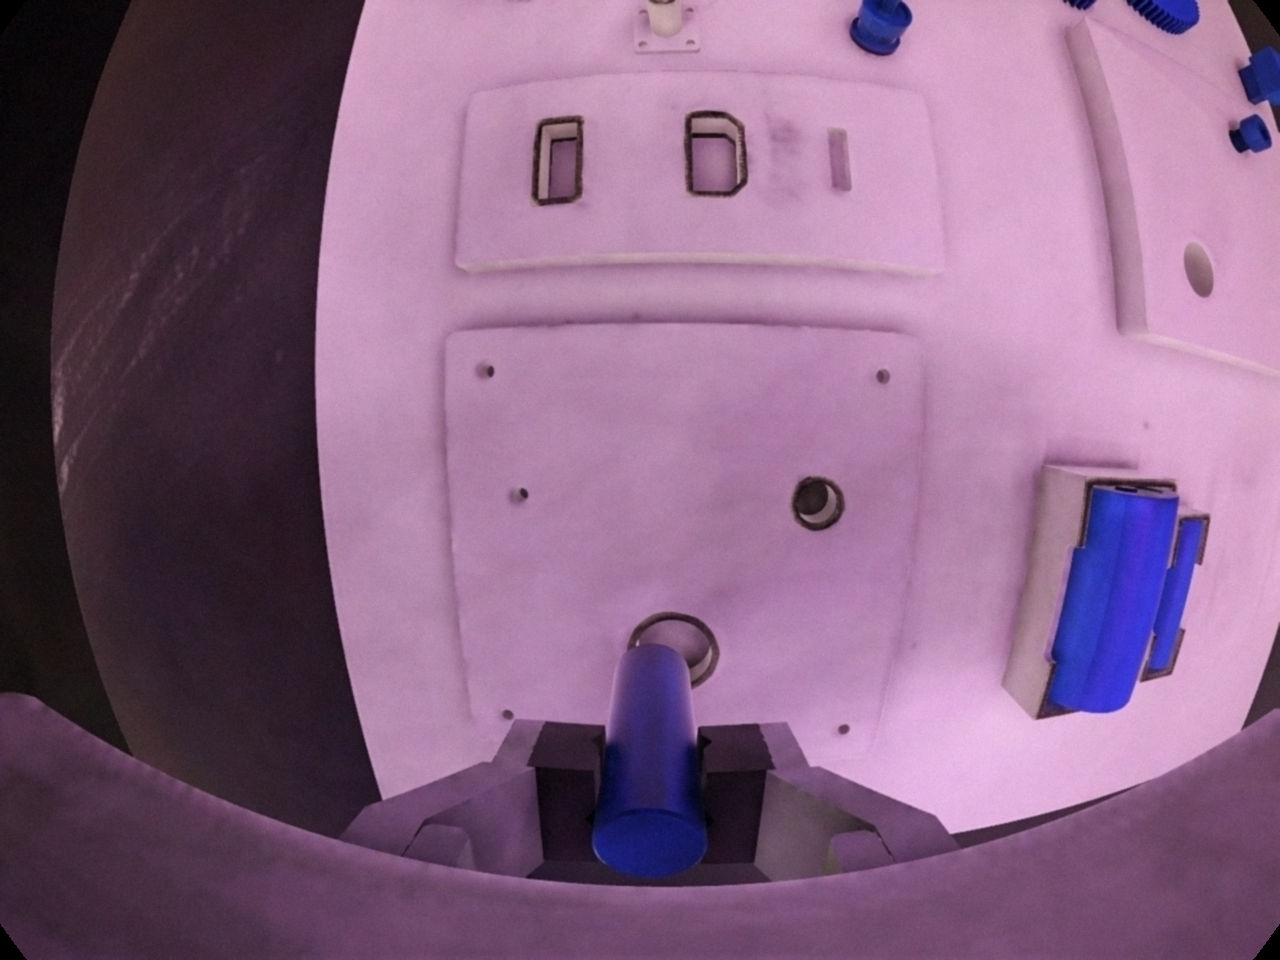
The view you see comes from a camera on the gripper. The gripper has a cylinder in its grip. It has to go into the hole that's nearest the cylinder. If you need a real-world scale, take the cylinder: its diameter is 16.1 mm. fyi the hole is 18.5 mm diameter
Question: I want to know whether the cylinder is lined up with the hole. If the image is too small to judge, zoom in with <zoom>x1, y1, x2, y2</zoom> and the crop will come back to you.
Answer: <zoom>490, 450, 920, 880</zoom>
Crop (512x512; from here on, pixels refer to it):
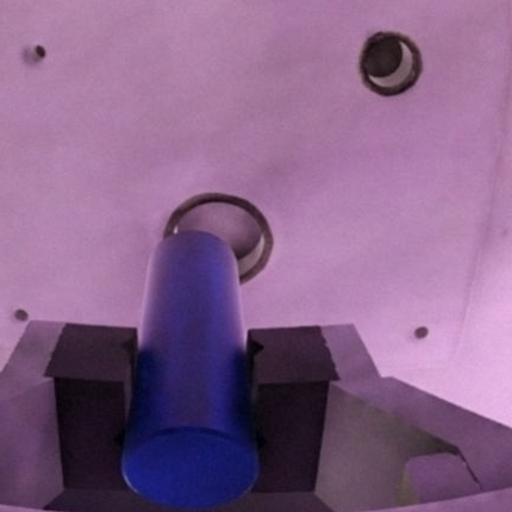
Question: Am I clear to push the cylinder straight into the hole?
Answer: No. Tilt the cylinder's back end 4 degrees left, pivoting on its leading end. Move the cylinder 4.1 mm right and 2.3 mm farther from the camera. Then push it straight in.
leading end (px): [192, 267]
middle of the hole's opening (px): [218, 243]
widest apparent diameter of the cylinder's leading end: 89 px
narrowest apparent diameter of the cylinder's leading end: 74 px
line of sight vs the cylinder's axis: 31 degrees
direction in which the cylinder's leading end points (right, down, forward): [0.03, -0.18, 0.98]
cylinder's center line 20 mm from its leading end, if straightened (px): [181, 330]
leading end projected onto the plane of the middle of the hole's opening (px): [199, 231]
